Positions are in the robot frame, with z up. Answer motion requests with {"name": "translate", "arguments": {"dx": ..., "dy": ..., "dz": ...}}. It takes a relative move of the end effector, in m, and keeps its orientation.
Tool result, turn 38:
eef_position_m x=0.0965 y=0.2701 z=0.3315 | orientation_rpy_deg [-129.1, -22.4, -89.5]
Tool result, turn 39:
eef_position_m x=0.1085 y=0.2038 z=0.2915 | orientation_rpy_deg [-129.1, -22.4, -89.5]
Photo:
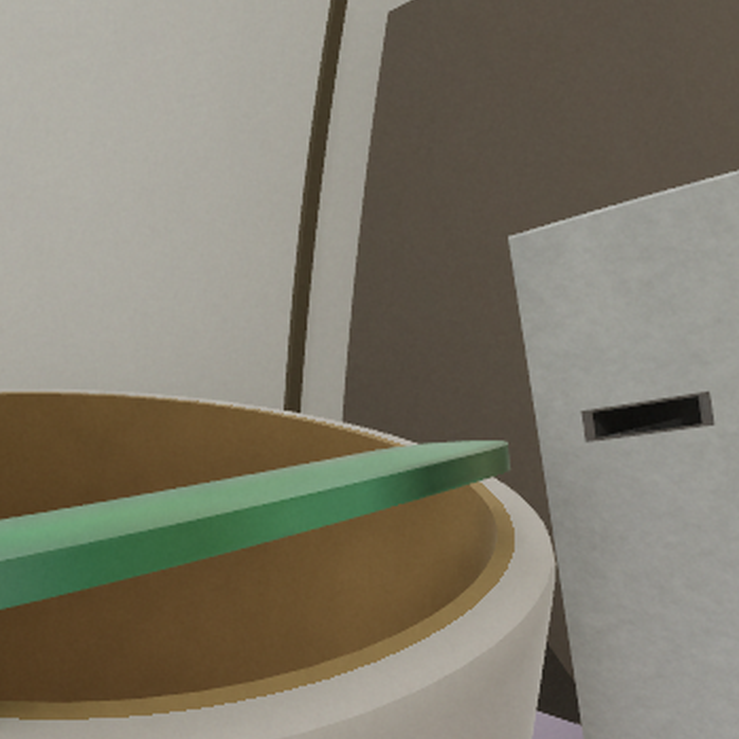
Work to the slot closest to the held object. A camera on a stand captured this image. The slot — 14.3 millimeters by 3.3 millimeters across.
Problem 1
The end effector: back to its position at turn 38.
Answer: {"name": "translate", "arguments": {"dx": -0.0120, "dy": 0.0663, "dz": 0.0400}}
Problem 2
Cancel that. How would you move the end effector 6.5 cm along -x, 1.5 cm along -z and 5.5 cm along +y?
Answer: {"name": "translate", "arguments": {"dx": -0.0650, "dy": 0.0550, "dz": -0.0150}}
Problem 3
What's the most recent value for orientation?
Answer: [-129.1, -22.4, -89.5]
